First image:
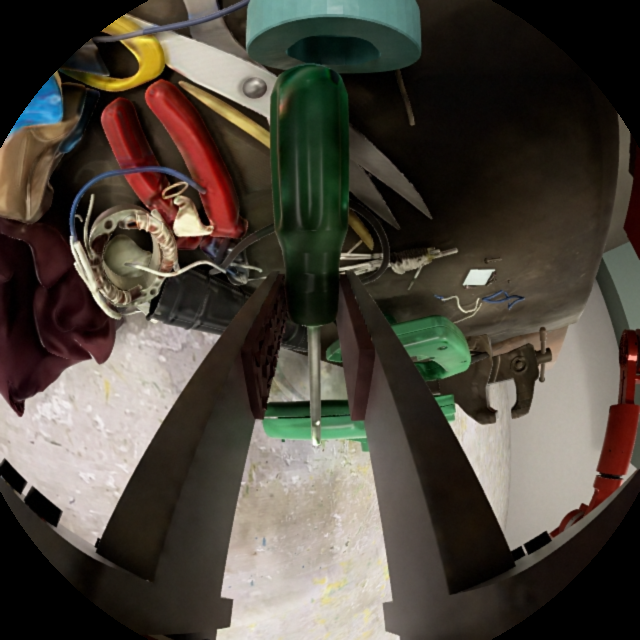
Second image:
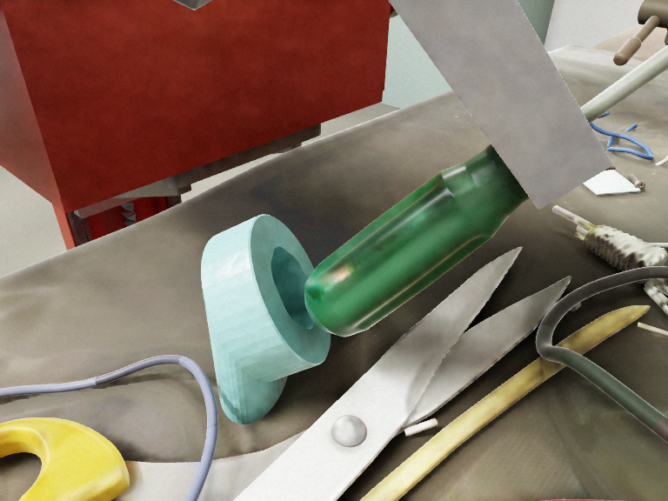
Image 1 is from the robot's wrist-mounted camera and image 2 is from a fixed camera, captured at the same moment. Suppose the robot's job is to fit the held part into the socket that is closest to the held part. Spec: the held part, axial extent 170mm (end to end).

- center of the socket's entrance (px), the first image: [333, 52]
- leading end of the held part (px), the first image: [309, 71]
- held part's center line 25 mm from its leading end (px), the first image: [309, 125]
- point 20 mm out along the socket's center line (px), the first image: [333, 101]
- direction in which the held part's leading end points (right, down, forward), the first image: [-0.01, -0.93, -0.38]
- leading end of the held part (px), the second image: [318, 314]
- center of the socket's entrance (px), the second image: [294, 287]
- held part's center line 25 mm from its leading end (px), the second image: [371, 275]
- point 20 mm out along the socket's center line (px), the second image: [344, 267]
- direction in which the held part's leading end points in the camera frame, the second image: [-0.72, 0.58, 0.39]
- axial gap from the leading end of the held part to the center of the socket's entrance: 5 mm
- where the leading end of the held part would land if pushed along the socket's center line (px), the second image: [305, 319]
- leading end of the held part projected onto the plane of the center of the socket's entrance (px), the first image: [309, 59]

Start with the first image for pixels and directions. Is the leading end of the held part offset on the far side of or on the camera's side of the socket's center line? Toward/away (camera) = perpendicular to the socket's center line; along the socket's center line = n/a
far side

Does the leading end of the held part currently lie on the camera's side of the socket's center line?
no

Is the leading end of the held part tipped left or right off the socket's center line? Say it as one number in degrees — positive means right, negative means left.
-1

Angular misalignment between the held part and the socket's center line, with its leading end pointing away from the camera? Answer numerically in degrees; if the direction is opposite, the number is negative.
17

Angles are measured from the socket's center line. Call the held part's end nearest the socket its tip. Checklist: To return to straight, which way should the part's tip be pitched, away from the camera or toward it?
The tip should be pitched 17° toward the camera.

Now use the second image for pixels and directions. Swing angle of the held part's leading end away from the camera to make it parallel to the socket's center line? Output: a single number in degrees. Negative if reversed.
-9

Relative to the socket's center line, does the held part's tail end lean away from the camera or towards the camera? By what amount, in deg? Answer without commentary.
9 degrees towards

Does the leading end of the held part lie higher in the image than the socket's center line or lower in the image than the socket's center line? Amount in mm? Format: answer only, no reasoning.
12 mm lower

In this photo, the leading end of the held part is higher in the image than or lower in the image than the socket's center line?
lower

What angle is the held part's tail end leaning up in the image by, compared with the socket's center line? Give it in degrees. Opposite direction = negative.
14

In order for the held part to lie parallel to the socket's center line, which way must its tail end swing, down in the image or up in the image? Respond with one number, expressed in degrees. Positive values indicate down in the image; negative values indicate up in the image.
14
